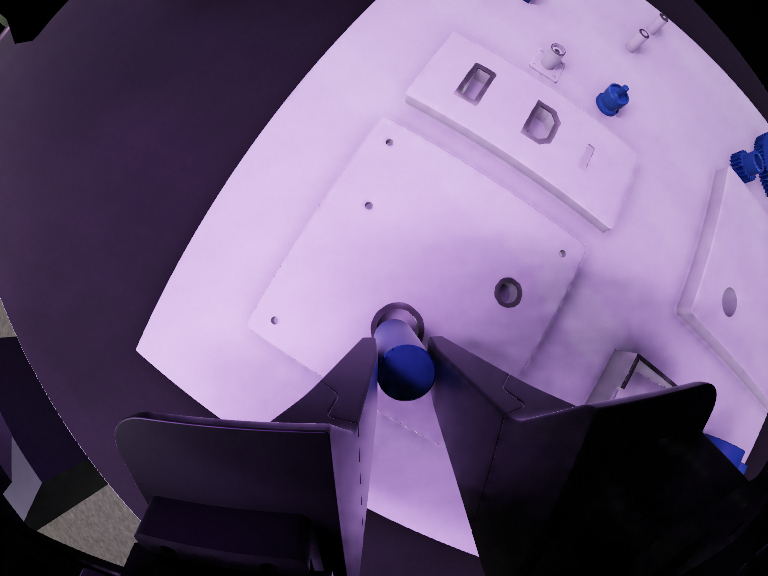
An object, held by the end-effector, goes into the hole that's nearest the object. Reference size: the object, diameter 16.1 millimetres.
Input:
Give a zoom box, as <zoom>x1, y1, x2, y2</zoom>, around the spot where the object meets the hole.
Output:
<zoom>350, 290, 450, 390</zoom>
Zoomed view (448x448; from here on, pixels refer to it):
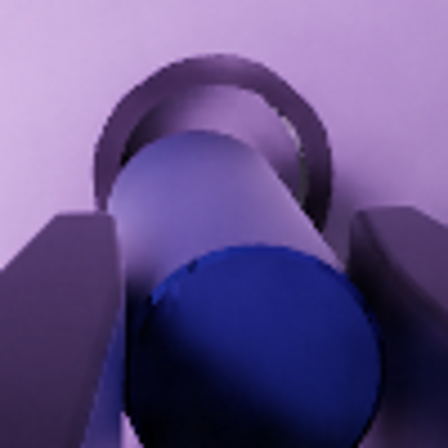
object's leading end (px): (196, 218)
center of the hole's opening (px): (213, 179)
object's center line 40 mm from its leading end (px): (241, 335)
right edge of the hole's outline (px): (309, 179)
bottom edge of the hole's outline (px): (213, 274)
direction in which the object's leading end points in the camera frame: [-0.05, -0.05, 1.00]
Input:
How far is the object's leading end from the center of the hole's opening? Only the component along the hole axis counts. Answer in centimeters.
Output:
Unclear when looking along the axis: roughly 0.00 to 1.20 cm. A side view would help.
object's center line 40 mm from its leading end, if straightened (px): (219, 279)
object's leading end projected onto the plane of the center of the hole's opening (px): (195, 216)
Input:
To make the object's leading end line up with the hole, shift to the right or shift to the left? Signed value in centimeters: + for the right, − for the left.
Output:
0.16
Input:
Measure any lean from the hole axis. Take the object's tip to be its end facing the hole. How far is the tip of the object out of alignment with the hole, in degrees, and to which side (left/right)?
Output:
2 degrees, left
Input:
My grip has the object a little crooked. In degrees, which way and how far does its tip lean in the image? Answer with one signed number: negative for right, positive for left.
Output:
2°
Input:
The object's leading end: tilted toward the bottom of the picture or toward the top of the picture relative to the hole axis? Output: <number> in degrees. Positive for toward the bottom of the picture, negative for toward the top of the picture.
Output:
-5
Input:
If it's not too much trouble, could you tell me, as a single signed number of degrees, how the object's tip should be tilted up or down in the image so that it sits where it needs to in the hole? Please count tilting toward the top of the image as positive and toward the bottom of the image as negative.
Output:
-5°
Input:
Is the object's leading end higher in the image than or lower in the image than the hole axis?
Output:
lower
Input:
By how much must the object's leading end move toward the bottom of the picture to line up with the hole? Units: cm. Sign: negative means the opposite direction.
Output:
-0.33
